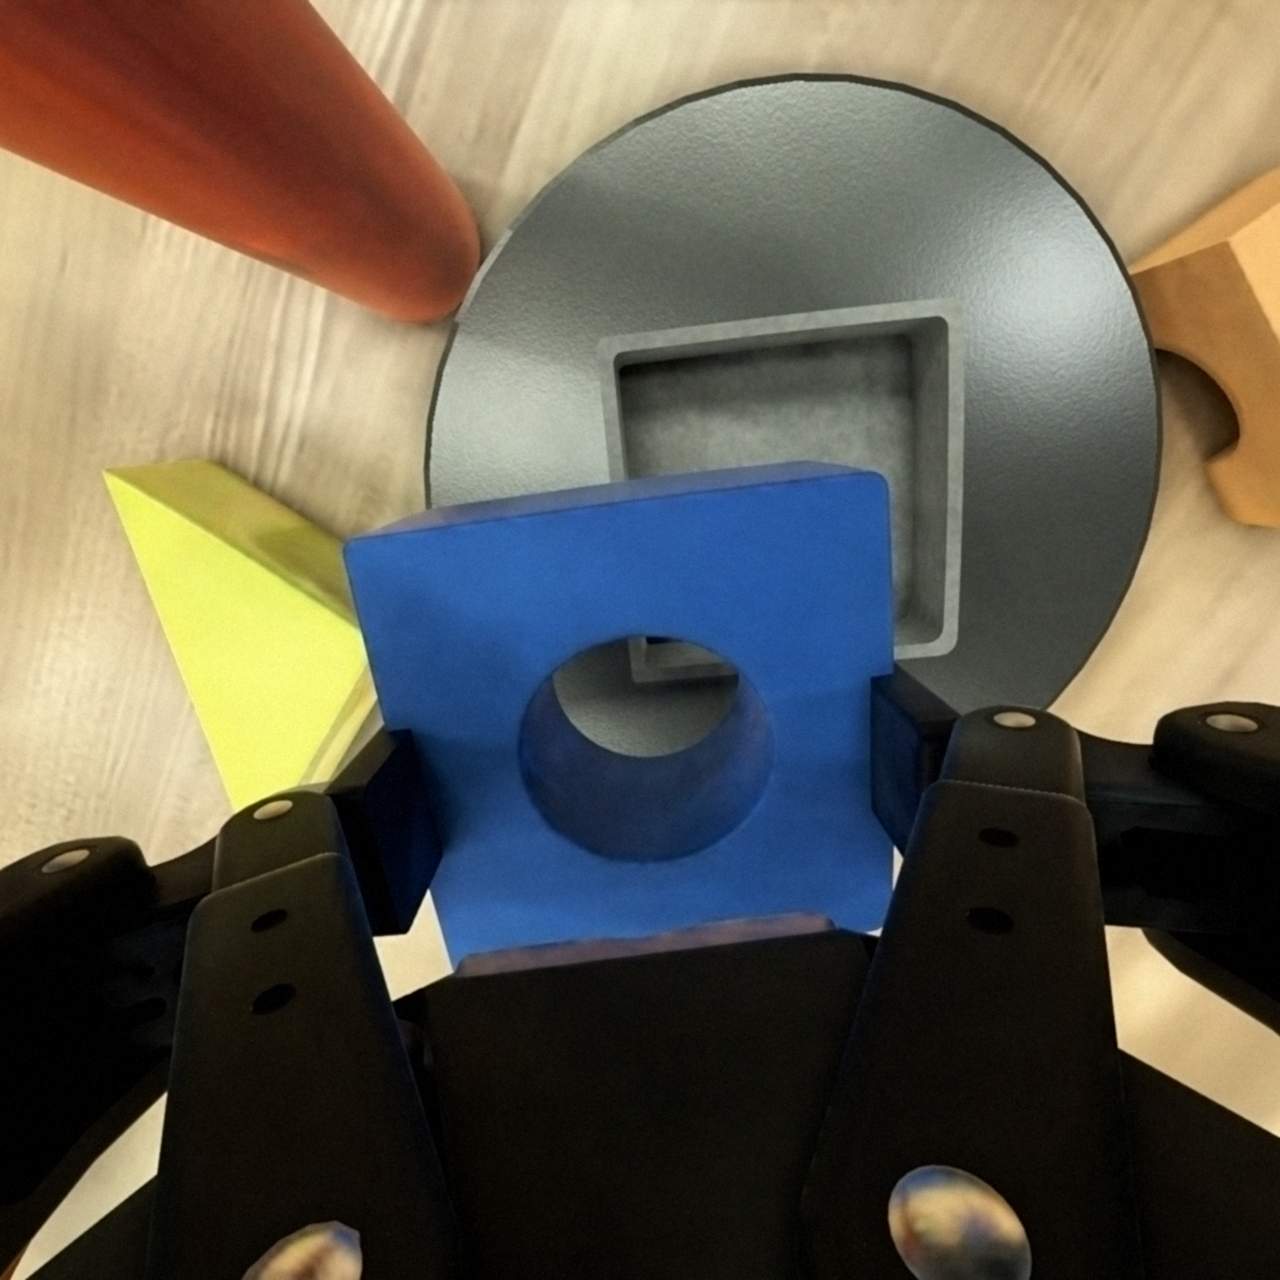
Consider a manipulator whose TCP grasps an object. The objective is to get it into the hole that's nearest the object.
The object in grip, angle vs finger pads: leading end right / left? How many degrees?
right, 1 deg
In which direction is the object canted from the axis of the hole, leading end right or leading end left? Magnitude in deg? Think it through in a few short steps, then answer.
Leading end at [643, 670]
30 mm back along its center line: [644, 734]
If it were straight, that would be at [640, 727]
The difference has a component of 4.4 px right
At about 6.18 px/mm, that's 4.4 / 6.18 = 0.7 mm
Its back end leans asin(0.7 / 30) = 1° that way, so its leading end points left
So: left, 1 deg
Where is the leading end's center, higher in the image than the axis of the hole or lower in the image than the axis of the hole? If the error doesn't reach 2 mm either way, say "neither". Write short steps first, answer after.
Leading end at [643, 670], hole at [786, 504]
Gap along the axis ≈ 35.2 mm
Pushed straight in, it lands at [646, 627]
Its miss has a component of 124.1 px down in the image
Scale that way ≈ 4.01 px/mm
Offset = 124.1 / 4.01 = 30.9 mm
So: lower
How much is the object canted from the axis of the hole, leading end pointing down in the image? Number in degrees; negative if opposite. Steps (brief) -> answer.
Leading end at [643, 670]
30 mm back along its center line: [644, 734]
If it were straight, that would be at [640, 727]
The difference has a component of 7.0 px down in the image
At about 5.74 px/mm, that's 7.0 / 5.74 = 1.2 mm
Its back end leans asin(1.2 / 30) = 2° that way, so its leading end points up in the image
So: -2
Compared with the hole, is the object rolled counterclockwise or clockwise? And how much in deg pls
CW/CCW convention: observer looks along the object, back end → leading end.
counterclockwise, 1 deg
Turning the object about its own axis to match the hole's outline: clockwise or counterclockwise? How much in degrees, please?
clockwise, 1 deg
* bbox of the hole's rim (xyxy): [610, 312, 950, 669]
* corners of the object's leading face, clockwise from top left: [420, 507], [820, 454], [837, 811], [496, 849]
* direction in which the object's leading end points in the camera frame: [0.00, -0.30, 0.95]
